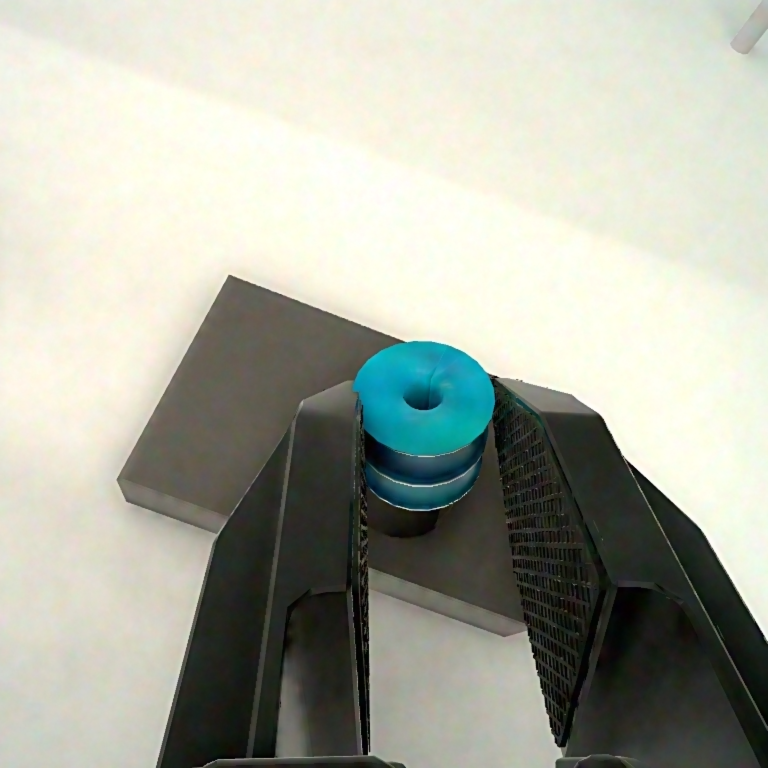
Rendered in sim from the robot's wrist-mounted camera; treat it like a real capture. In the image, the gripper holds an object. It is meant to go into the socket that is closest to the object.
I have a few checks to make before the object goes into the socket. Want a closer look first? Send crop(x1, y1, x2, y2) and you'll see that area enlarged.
crop(230, 350, 470, 590)
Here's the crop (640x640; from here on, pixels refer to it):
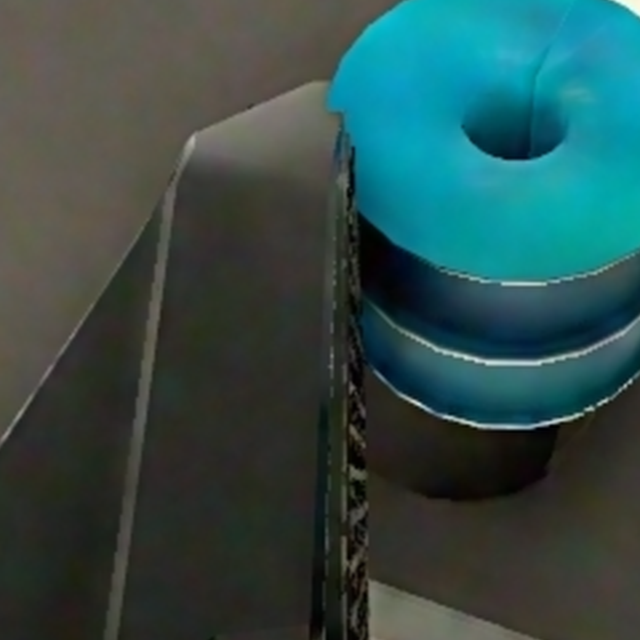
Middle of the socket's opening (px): (453, 345)
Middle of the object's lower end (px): (503, 278)
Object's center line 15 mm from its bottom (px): (514, 130)
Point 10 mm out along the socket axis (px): (491, 293)
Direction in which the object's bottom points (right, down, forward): [0.00, 0.62, 0.78]
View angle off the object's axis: 32°
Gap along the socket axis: 13 mm
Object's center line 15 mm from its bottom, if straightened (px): (577, 178)
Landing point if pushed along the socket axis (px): (453, 345)
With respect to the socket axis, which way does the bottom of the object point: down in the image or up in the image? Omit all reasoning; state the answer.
Down
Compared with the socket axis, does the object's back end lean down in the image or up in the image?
Up
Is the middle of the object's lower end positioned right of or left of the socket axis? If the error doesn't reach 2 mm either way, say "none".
none
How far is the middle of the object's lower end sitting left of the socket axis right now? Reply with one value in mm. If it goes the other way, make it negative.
0
